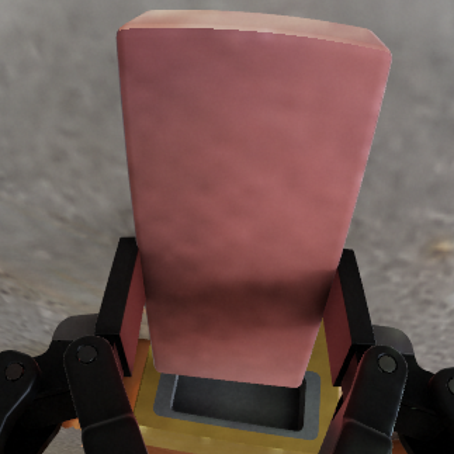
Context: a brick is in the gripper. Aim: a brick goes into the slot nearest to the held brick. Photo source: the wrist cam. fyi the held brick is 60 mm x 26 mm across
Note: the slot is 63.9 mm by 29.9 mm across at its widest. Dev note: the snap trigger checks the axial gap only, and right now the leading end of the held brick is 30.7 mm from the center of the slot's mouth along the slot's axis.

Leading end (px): (230, 357)
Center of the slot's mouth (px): (240, 393)
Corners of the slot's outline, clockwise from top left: (180, 355), (306, 376), (303, 432), (168, 410)
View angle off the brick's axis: 36°
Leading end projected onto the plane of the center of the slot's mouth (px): (223, 388)
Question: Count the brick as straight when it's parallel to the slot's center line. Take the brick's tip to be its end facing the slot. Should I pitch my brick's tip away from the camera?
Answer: Yes.
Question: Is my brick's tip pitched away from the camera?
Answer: No.
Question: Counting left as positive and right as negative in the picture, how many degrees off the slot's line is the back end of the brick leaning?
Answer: 5°
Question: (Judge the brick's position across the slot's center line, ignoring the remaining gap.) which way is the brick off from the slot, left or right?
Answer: left
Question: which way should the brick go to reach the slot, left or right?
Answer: right
